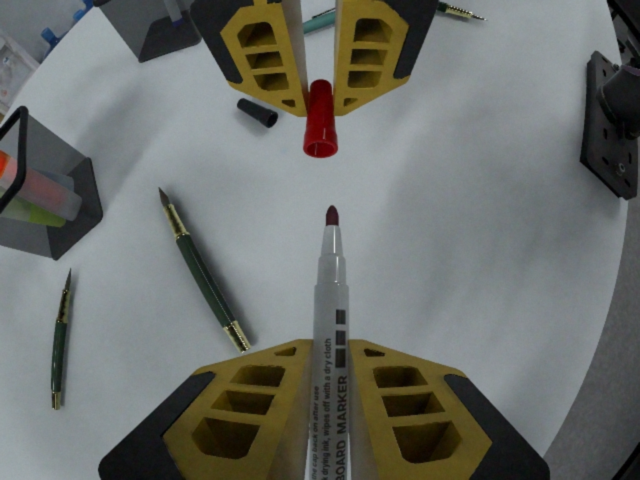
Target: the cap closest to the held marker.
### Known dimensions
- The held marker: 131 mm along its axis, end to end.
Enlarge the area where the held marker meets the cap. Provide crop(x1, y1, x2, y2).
crop(200, 80, 410, 290)
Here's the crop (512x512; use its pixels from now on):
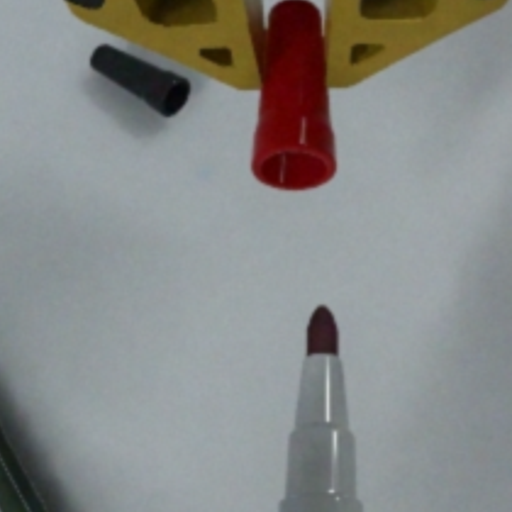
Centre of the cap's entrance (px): [293, 170]
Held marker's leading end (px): [322, 306]
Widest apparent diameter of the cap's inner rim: 64 px
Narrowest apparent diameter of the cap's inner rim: 33 px
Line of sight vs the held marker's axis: 63°
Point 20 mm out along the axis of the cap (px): [292, 282]
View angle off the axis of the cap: 58°
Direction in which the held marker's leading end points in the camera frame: [0.02, -0.94, 0.35]
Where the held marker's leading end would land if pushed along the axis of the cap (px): [321, 163]
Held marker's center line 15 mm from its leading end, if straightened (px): [322, 406]
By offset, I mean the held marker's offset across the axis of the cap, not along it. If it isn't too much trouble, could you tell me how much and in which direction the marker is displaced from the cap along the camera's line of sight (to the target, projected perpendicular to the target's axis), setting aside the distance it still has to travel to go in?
2 mm toward the camera
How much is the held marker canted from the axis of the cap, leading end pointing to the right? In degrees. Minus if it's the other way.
0
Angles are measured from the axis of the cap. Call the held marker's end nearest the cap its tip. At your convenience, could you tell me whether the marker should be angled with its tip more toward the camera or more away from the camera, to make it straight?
Toward
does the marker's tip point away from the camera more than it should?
yes
